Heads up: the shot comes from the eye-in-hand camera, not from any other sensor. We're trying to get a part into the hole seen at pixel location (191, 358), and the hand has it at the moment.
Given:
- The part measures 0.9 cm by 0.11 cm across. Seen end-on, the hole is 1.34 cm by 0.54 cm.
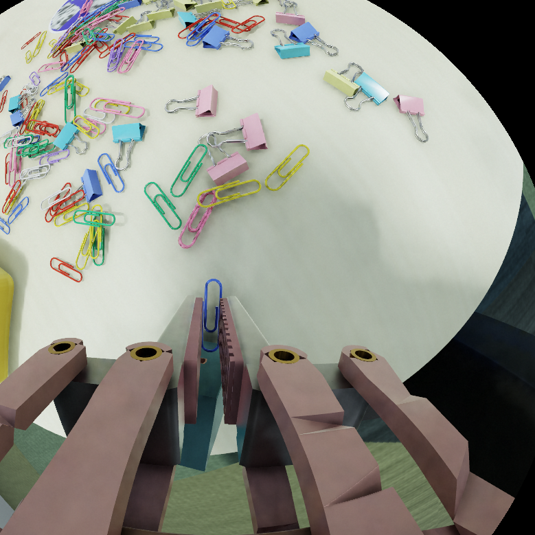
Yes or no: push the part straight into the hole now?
No. Tilt the part's rear end 4 degrees right, pivoting on its leading end. Turn it 10 degrees clockwise, as seen from its rear end. Move the part 8.2 mm left. Then slide it straight in.

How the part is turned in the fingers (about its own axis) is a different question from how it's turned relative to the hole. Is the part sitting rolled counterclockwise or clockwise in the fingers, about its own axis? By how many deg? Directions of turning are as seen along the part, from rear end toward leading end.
3 degrees clockwise

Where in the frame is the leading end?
[209, 352]

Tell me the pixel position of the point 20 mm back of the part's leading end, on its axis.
[211, 309]

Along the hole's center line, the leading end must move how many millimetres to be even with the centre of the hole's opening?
4.1 mm

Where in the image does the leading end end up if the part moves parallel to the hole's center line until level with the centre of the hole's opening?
[208, 360]

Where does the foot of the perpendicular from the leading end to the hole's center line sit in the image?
[191, 350]

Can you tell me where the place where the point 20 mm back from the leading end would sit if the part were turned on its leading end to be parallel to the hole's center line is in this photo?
[214, 309]
